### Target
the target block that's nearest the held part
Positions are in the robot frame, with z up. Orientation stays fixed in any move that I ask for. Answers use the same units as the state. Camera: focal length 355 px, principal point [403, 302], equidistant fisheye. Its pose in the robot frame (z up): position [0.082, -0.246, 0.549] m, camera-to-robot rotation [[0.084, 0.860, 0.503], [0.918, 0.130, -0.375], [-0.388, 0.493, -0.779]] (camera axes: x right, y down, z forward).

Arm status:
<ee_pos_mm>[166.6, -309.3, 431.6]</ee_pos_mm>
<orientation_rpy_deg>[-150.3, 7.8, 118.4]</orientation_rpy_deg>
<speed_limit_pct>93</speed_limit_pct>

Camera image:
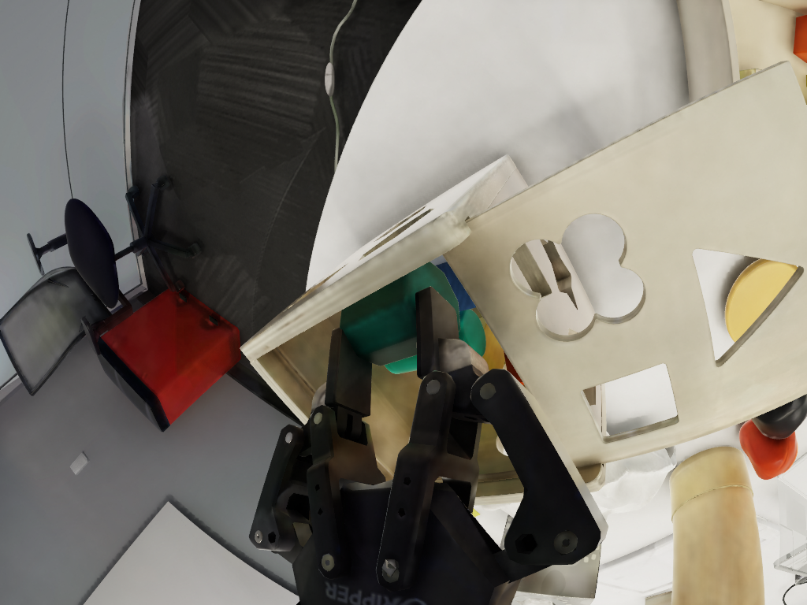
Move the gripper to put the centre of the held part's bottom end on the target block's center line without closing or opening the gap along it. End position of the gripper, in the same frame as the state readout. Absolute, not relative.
[169.2, -302.4, 431.6]
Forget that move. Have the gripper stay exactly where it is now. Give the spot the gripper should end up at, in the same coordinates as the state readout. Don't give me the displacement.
[166.6, -309.3, 431.6]
